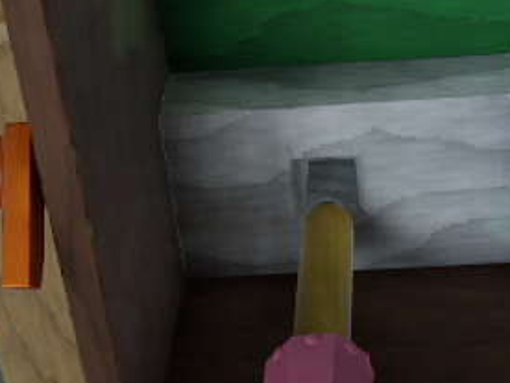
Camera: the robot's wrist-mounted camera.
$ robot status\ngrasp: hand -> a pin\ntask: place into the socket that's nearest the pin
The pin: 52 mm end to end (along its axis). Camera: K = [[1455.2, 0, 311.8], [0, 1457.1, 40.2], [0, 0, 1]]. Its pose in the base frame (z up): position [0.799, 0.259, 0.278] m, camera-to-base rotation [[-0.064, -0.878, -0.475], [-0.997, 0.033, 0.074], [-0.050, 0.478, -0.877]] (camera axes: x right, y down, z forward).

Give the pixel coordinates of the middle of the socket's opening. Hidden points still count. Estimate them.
[329, 188]

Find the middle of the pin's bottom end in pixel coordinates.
[328, 210]

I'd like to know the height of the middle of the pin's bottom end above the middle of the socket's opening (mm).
1.5

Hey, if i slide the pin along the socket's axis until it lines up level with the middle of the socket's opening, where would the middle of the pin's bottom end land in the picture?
[329, 203]

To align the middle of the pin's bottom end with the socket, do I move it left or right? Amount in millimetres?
0.1 mm left

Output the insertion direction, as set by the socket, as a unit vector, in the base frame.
[0.00, 0.00, -1.00]

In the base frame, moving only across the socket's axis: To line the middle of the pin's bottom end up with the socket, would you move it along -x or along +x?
+x

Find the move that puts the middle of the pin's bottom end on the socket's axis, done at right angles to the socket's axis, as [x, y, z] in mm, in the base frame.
[2.3, -0.1, 0.0]

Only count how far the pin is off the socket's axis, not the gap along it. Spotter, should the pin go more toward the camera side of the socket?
Yes

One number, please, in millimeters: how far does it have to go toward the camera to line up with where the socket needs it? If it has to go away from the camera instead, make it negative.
+2.3 mm
